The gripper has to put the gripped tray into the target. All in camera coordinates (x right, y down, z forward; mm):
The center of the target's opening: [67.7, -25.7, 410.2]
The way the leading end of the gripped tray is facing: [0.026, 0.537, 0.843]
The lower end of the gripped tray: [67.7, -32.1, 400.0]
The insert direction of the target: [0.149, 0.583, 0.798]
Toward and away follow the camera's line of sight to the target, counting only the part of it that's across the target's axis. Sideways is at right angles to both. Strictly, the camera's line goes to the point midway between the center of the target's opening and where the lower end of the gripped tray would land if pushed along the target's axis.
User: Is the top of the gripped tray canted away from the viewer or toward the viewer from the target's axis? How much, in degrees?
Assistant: toward, 3 deg
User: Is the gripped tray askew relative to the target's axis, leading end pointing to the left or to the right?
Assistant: left
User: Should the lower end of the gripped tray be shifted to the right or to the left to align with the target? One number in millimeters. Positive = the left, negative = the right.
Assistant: 1.8
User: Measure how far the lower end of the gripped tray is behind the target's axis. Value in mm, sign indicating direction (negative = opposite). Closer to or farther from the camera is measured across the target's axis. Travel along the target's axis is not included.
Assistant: -0.7
